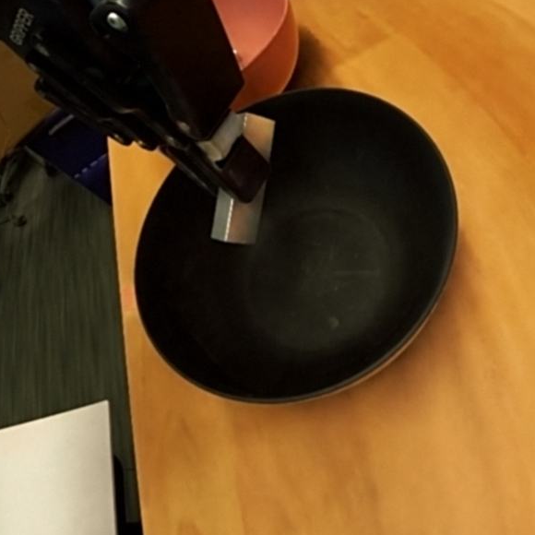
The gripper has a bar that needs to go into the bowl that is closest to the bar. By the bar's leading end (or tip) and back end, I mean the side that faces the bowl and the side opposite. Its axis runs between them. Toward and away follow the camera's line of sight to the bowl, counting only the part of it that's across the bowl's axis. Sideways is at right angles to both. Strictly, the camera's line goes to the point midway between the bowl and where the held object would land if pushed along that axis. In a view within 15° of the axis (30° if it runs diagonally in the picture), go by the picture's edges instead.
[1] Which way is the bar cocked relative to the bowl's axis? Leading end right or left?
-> right
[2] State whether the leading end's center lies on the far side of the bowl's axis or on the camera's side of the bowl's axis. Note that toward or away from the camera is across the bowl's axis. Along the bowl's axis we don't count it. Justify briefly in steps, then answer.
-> Leading end at (258, 182), bowl at (273, 218)
Gap along the axis ≈ 13.9 mm
Pushed straight in, it lands at (270, 198)
Its miss has a component of 18.0 px away from the camera
Scale that way ≈ 1.61 px/mm
Offset = 18.0 / 1.61 = 11.2 mm
So: far side
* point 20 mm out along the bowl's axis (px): (255, 196)
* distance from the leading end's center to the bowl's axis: 12.2 mm
